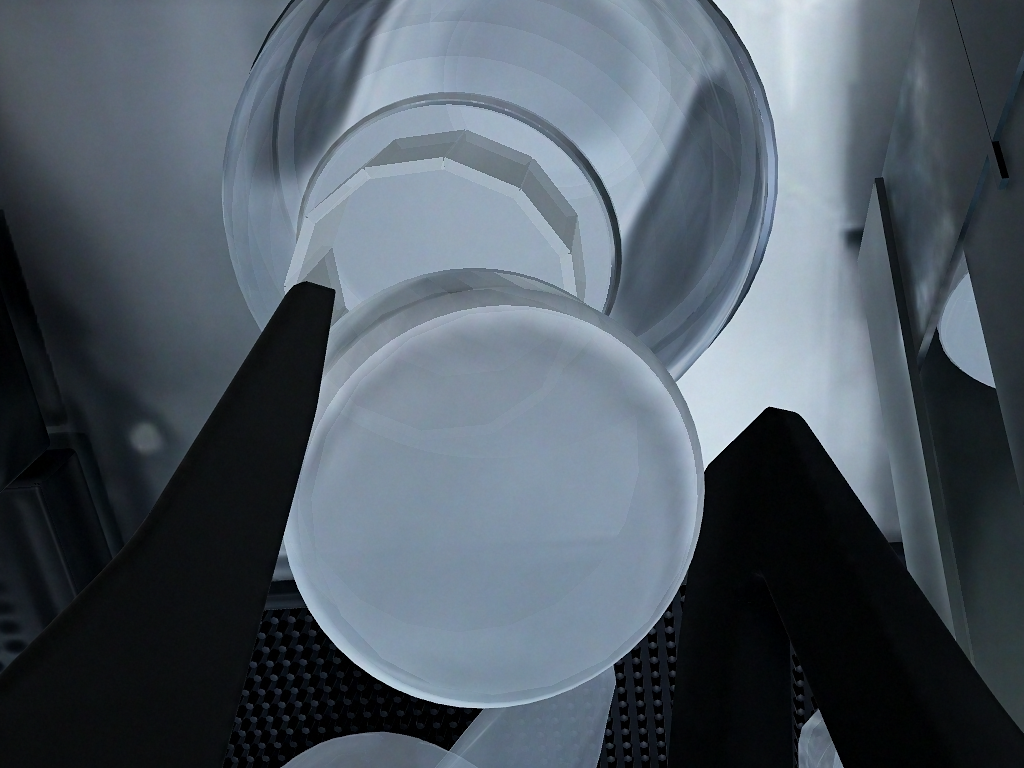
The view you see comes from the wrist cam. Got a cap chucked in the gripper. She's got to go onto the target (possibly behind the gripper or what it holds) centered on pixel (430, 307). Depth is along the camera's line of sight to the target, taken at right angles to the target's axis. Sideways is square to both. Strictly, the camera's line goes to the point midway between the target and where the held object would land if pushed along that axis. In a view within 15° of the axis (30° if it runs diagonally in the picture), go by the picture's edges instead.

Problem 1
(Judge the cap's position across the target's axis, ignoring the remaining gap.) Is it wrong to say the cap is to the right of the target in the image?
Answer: No
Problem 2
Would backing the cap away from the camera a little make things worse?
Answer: Yes
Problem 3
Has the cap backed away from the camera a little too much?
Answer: Yes
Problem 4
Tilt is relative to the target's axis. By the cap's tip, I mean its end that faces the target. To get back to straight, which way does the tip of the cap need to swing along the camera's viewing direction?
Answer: Toward the camera
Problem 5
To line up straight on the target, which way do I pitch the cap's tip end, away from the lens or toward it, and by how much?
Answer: Toward the lens, 22°
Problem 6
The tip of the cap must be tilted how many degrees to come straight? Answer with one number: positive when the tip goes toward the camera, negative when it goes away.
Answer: +22°
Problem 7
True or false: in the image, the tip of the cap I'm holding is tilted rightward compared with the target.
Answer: False
